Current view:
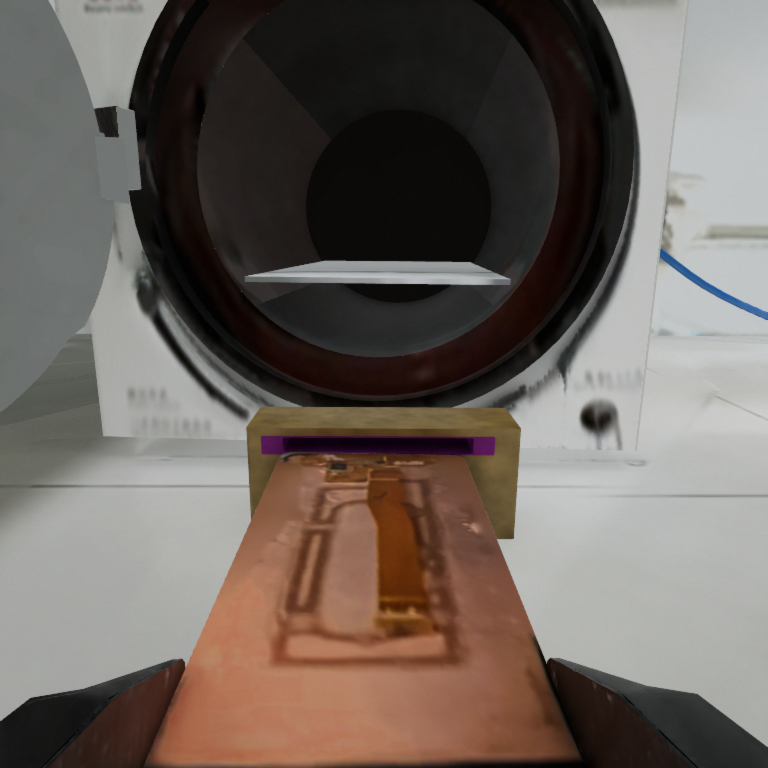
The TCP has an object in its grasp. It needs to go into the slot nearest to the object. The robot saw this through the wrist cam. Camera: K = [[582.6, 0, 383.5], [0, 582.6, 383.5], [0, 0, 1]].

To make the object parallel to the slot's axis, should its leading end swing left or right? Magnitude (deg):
0°
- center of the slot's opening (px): (378, 445)
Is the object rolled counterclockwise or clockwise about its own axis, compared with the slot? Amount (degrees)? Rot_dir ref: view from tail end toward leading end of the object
clockwise, 1°
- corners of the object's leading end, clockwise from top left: (286, 451), (458, 454), (457, 461), (286, 458)
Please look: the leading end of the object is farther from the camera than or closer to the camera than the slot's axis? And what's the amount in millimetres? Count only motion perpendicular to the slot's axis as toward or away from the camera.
farther, 4.4 mm
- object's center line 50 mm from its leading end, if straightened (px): (370, 513)
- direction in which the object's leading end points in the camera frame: [-0.01, -0.24, 0.97]
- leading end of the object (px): (372, 456)
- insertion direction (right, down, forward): [-0.01, -0.24, 0.97]
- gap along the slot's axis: 0.9 mm
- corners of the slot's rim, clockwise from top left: (282, 437), (473, 438), (473, 453), (283, 452)
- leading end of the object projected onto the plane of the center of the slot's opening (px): (372, 455)
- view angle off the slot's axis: 20°
